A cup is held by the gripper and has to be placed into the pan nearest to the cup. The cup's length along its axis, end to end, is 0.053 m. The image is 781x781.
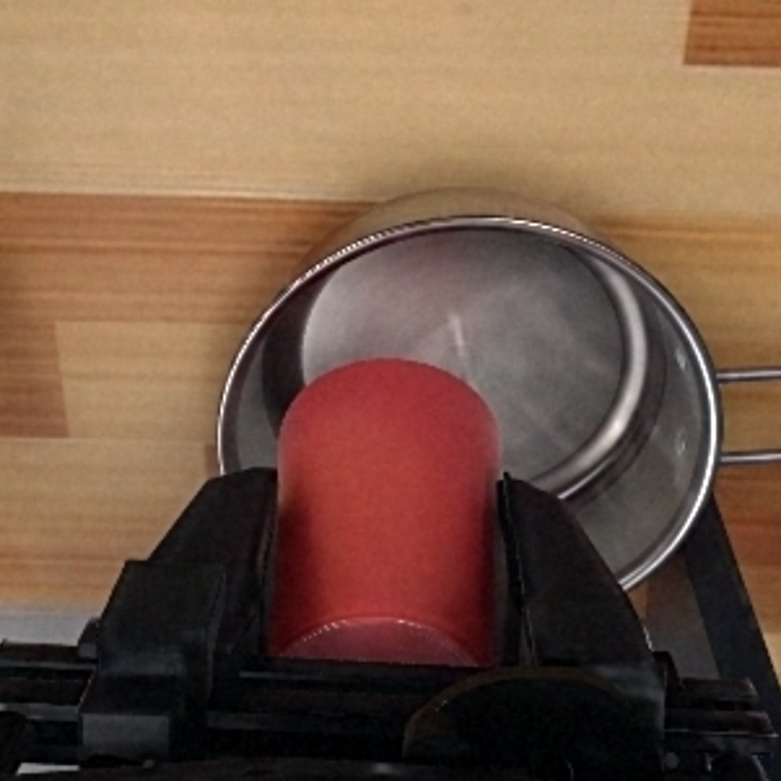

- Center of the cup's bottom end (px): (390, 448)
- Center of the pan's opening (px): (468, 444)
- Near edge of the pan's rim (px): (466, 231)
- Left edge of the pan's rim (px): (234, 448)
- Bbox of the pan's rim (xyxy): [235, 232, 701, 620]
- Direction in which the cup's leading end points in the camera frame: [0.03, -0.45, 0.90]
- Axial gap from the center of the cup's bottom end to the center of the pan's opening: 1.7 mm
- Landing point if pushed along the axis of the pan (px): (390, 443)
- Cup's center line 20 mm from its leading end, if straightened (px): (387, 520)
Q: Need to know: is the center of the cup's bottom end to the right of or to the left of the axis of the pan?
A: Left
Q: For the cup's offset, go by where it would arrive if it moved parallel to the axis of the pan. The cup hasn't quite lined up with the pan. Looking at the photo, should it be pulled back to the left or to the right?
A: It should be pulled back to the right.
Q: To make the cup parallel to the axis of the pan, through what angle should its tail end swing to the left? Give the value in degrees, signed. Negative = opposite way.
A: -1
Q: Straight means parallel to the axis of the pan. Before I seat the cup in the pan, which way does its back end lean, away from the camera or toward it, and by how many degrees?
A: Away from the camera, by 4 degrees.
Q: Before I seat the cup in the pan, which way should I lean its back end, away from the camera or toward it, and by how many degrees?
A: Toward the camera, by 4 degrees.
